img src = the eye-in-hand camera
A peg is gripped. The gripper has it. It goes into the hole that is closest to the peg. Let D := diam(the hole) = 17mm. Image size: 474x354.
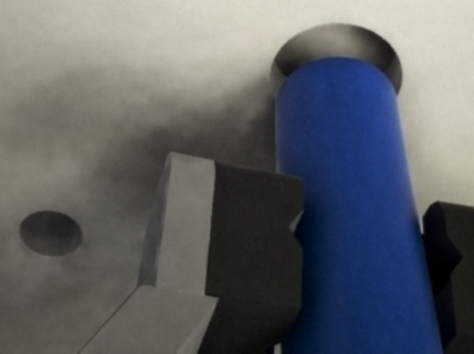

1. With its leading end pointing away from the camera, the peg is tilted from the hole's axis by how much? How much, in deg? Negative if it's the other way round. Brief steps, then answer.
Leading end at (335, 104)
30 mm back along its center line: (353, 278)
If it were straight, that would be at (346, 280)
The difference has a component of 0.9 px toward the camera
At about 6.59 px/mm, that's 0.9 / 6.59 = 0.1 mm
Its back end leans asin(0.1 / 30) = 0° that way
Final answer: 0
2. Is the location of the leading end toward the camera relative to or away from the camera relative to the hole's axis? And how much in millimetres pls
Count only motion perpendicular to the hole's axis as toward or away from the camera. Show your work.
Leading end at (335, 104), hole at (335, 78)
Gap along the axis ≈ 1.6 mm
Pushed straight in, it lands at (335, 96)
Its miss has a component of 18.0 px away from the camera
Scale that way ≈ 6.02 px/mm
Offset = 18.0 / 6.02 = 3.0 mm
Final answer: Away, 3.0 mm
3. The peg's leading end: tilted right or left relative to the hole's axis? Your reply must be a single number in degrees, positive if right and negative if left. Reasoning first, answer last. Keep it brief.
Leading end at (335, 104)
30 mm back along its center line: (353, 278)
If it were straight, that would be at (346, 280)
The difference has a component of 7.6 px right
At about 9.3 px/mm, that's 7.6 / 9.3 = 0.8 mm
Its back end leans asin(0.8 / 30) = 2° that way, so its leading end points left
Final answer: -2
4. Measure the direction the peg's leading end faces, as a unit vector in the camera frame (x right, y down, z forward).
[-0.02, -0.49, 0.87]
